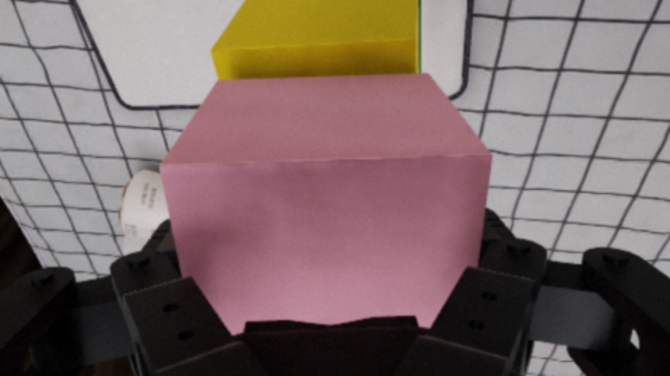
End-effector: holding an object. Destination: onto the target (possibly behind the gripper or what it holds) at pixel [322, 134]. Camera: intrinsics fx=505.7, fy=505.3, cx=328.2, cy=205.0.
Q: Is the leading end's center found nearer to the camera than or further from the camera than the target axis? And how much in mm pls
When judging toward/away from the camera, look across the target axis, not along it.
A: Further, 4.7 mm

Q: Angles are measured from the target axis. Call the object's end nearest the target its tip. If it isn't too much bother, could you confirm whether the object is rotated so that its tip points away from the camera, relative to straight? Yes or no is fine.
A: Yes

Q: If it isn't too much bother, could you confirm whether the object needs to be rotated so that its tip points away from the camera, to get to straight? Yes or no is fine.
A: No

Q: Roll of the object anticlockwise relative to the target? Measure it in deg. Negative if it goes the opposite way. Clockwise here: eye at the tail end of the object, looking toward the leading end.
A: -4

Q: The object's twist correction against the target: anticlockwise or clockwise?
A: The twist correction is anticlockwise.

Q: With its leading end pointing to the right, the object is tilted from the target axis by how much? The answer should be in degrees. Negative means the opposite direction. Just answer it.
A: -6
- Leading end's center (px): [326, 173]
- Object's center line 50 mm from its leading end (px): [329, 249]
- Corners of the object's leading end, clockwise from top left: [216, 79], [429, 72], [418, 251], [240, 257]
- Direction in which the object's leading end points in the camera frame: [-0.02, -0.47, 0.88]
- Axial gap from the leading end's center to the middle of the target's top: 16.0 mm
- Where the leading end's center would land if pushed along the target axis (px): [332, 147]
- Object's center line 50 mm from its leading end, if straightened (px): [301, 281]
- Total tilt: 17°
